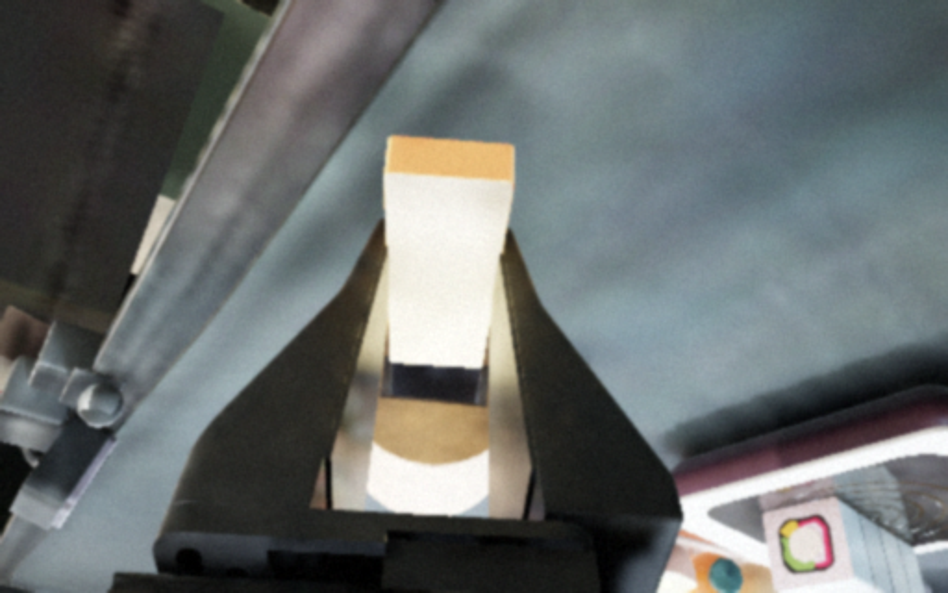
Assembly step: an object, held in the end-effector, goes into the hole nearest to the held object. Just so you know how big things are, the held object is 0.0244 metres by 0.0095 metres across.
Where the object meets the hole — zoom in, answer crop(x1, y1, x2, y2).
crop(260, 100, 640, 480)
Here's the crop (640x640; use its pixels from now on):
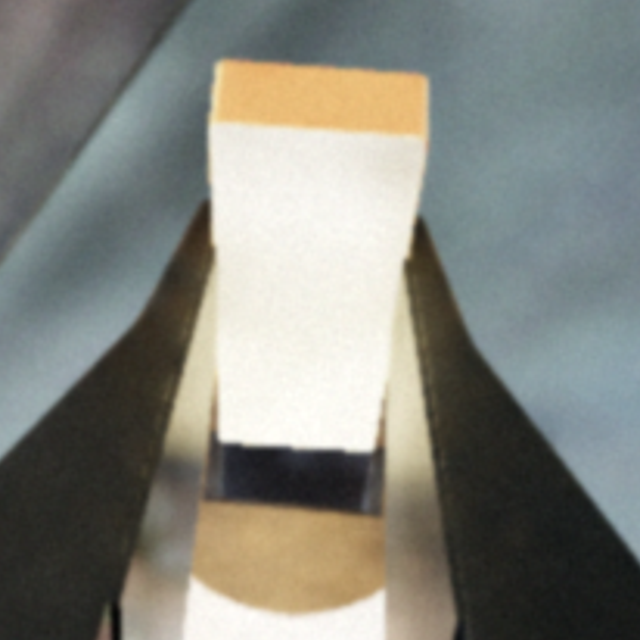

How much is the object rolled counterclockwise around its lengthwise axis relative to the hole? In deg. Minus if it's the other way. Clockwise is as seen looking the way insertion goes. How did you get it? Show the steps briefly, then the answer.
Across its leading end, its midline runs from x=221, y=416 to x=374, y=425
Matched to the hole, that would run from x=221, y=414 to x=374, y=427
So it's rolled about 2° counterclockwise
Answer: 2

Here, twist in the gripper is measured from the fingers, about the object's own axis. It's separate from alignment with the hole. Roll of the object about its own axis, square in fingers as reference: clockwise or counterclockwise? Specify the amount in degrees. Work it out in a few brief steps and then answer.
Across its leading end, its midline runs from x=221, y=416 to x=374, y=425
Square in the fingers, that would run from x=221, y=416 to x=374, y=425
So it's rolled about 0°
Answer: 0°

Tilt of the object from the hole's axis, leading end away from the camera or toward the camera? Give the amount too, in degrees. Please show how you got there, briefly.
If it were straight, the object would be seen about 31° from end-on
It's seen about 29° from end-on
Its tail end leans 31 - 29 = 2° toward the camera, so its leading end points away from the camera
Answer: away, 2°

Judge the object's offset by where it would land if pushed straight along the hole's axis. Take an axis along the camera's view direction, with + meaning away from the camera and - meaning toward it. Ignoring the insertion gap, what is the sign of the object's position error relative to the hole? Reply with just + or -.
-
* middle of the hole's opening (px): x=295, y=473
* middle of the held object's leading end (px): x=298, y=420
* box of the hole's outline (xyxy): [215, 437, 372, 510]
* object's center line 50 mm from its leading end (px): x=311, y=232
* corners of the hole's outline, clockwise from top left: x=223, y=437, x=372, y=451, x=369, y=510, x=215, y=496
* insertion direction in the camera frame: [-0.09, 0.57, 0.82]
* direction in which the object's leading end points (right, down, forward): [-0.07, 0.54, 0.84]
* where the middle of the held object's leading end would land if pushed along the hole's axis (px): x=291, y=495
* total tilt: 2°
